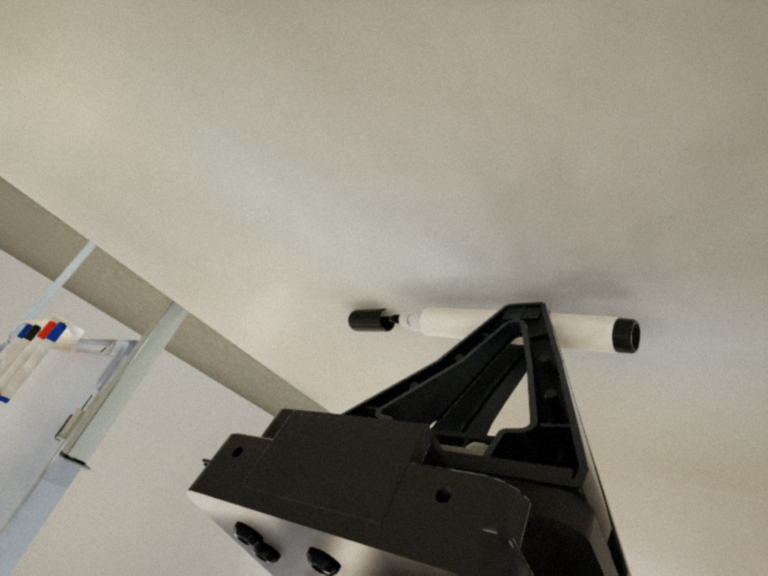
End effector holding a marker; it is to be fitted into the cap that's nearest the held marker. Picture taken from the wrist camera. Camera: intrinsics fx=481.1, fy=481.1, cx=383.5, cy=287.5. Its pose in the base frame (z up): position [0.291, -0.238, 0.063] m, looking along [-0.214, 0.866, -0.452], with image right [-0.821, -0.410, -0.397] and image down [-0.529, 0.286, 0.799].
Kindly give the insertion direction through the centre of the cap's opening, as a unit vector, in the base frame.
[0.38, 0.92, 0.00]
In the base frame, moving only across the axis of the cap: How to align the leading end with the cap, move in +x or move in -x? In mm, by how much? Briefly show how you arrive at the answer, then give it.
Move down in the image ≈ 0.6 mm, along [-0.53, 0.22, 0.82]
Move away from the camera ≈ 8.3 mm, along [-0.75, 0.31, -0.58]
x: 0.6 × -0.53 + 8.3 × -0.75 = -6.5 mm
Answer: -x, 6.5 mm
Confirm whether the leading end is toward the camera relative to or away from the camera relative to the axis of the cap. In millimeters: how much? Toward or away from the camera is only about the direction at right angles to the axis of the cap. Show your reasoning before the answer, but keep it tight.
Leading end at [389, 318], cap at [387, 319]
Gap along the axis ≈ 9.7 mm
Pushed straight in, it lands at [374, 318]
Its miss has a component of 13.4 px toward the camera
Scale that way ≈ 1.63 px/mm
Offset = 13.4 / 1.63 = 8.2 mm
Answer: toward, 8.2 mm
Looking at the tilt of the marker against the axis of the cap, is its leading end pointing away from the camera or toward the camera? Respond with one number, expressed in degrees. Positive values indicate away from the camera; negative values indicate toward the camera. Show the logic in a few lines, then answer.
If it were straight, the marker would be seen about 45° from end-on
It's seen about 48° from end-on
Its back end leans 48 - 45 = 3° away from the camera, so its leading end points toward the camera
Answer: -3
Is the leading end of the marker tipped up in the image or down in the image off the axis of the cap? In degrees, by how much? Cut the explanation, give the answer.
up, 4 deg
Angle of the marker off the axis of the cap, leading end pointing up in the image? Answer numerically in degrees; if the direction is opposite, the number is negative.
+4
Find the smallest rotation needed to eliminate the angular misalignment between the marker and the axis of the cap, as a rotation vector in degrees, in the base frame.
[2, -1, 5]
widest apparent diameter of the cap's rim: 20 px
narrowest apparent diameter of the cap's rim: 14 px
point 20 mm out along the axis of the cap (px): [421, 319]
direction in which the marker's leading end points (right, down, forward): [-0.73, -0.01, 0.68]
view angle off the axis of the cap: 44 deg
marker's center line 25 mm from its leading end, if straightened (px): [435, 317]
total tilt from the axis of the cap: 5 deg
